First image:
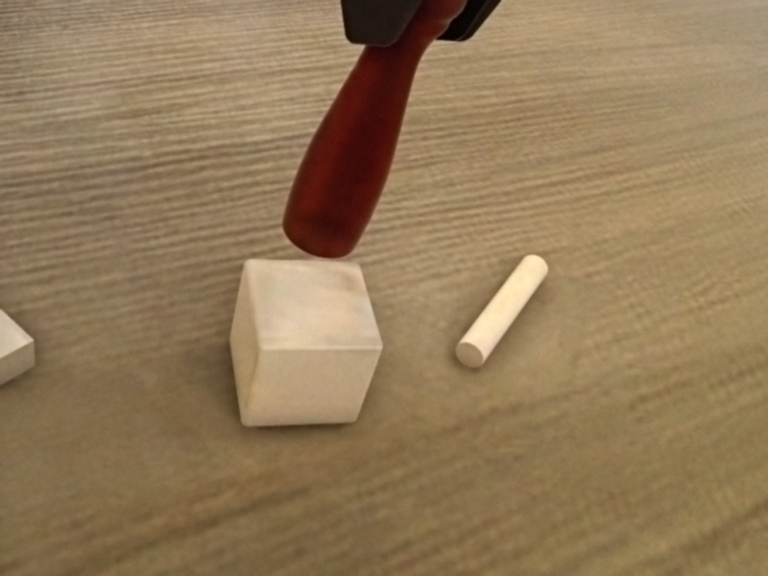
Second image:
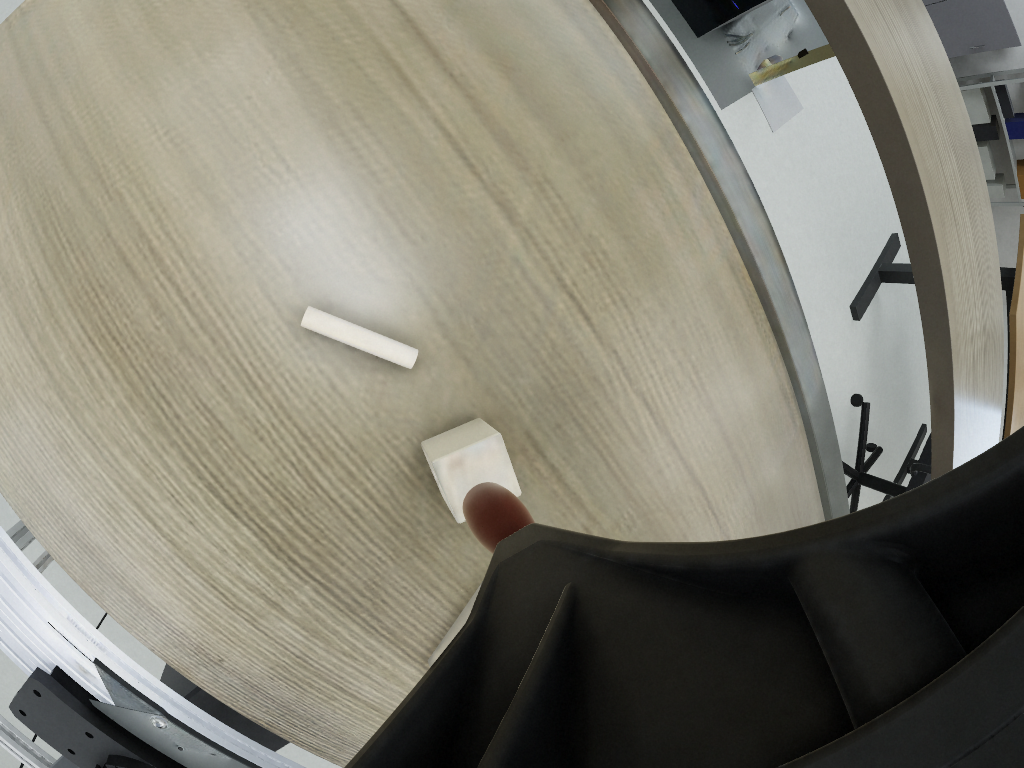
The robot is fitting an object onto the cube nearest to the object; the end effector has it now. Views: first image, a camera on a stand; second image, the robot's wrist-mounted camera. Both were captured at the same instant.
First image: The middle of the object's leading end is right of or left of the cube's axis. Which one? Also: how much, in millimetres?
left, 2.4 mm

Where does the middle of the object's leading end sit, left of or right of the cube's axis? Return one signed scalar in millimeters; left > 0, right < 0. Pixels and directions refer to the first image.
+2.4

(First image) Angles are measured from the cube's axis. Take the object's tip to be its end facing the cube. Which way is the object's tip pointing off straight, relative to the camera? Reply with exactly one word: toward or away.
toward

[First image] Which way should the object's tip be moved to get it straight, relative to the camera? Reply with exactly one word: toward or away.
away

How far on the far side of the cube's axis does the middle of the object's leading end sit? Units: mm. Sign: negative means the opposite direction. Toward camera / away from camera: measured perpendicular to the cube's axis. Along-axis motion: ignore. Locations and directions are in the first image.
+2.9

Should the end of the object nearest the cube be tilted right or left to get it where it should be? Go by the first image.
right
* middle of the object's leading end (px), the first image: [318, 234]
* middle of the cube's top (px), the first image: [312, 299]
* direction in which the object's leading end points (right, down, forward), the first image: [-0.34, 0.72, 0.61]
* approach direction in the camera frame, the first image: [-0.23, 0.71, 0.67]
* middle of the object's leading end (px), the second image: [486, 505]
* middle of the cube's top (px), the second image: [479, 480]
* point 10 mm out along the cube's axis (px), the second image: [487, 490]
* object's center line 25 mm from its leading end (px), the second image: [506, 529]
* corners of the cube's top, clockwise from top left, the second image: [431, 463], [501, 433], [523, 495], [458, 525]
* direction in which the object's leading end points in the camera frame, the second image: [-0.29, -0.05, 0.95]
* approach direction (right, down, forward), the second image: [-0.35, -0.16, 0.92]
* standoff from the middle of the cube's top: 17.8 mm
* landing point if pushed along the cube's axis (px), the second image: [472, 486]
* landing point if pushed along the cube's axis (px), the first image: [305, 289]

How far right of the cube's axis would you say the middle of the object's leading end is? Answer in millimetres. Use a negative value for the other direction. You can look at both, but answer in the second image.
-2.9
